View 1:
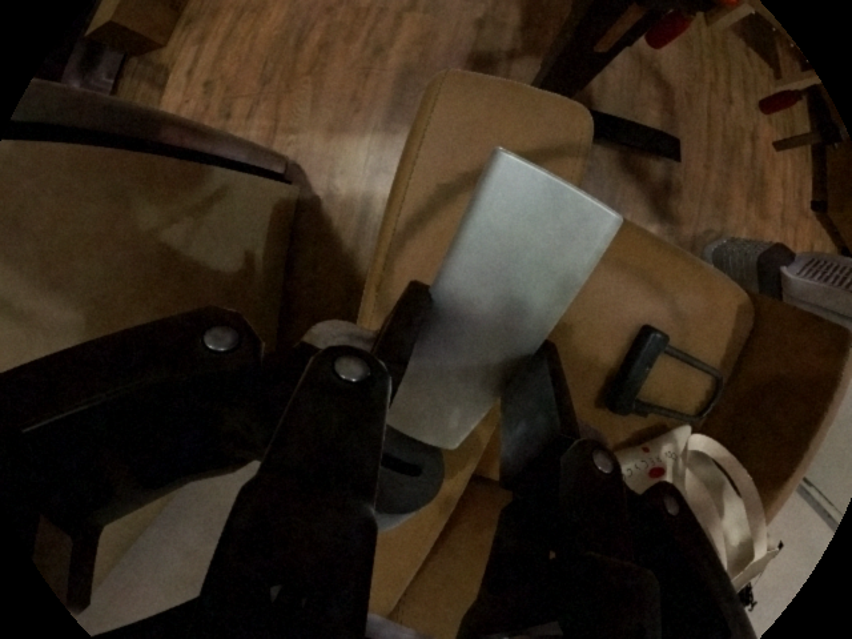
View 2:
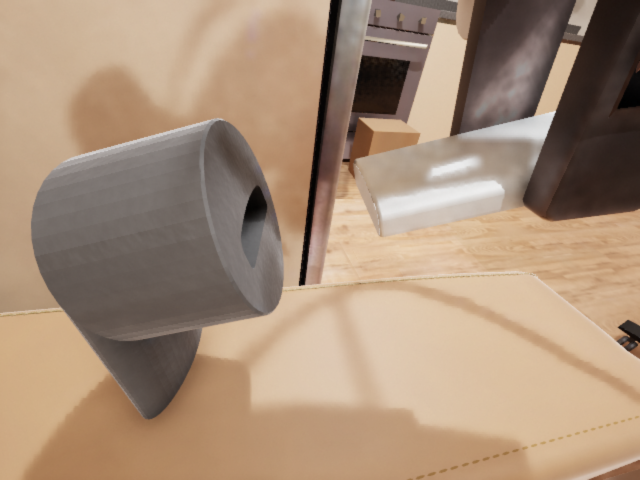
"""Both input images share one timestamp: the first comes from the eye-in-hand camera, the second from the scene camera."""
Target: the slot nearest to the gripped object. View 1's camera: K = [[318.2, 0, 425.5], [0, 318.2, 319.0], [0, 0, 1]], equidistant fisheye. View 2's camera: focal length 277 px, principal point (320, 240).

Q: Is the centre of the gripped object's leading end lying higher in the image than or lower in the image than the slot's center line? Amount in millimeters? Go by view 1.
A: 2.4 mm lower

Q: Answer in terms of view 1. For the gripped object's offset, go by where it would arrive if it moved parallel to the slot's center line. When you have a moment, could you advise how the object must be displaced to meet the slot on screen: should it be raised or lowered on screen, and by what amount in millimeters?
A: Raised, 2.4 mm

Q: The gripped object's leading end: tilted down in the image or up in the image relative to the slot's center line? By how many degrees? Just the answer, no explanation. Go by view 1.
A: 1° down

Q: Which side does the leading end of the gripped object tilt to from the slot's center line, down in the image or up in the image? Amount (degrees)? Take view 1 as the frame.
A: 1° down

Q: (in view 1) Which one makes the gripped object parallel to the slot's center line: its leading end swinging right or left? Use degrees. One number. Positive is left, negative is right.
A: 2

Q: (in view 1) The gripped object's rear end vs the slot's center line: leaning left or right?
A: left

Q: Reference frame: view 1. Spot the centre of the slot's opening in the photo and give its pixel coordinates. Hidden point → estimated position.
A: (389, 456)

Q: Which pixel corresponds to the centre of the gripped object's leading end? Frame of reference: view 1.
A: (417, 428)

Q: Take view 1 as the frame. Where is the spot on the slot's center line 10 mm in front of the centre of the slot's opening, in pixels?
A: (396, 447)

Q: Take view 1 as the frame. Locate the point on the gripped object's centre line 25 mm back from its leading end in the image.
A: (444, 385)

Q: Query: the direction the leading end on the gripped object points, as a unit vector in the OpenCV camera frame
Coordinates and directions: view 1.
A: [-0.35, 0.75, 0.56]

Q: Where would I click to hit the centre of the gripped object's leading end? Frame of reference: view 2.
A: (363, 190)

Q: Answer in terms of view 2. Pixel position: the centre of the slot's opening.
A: (255, 218)

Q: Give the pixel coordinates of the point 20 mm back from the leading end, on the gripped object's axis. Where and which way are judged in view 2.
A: (440, 172)

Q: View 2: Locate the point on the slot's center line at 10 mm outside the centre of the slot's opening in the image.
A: (289, 210)

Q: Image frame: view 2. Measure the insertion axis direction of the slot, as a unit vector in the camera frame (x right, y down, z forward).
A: [-0.97, 0.21, 0.10]

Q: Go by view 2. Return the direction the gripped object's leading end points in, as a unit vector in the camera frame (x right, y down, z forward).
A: [-0.97, 0.22, 0.06]

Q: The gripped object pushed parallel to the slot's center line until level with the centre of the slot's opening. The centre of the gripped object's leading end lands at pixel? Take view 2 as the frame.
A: (251, 216)

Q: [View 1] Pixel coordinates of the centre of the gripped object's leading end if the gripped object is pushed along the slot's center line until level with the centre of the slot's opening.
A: (391, 462)
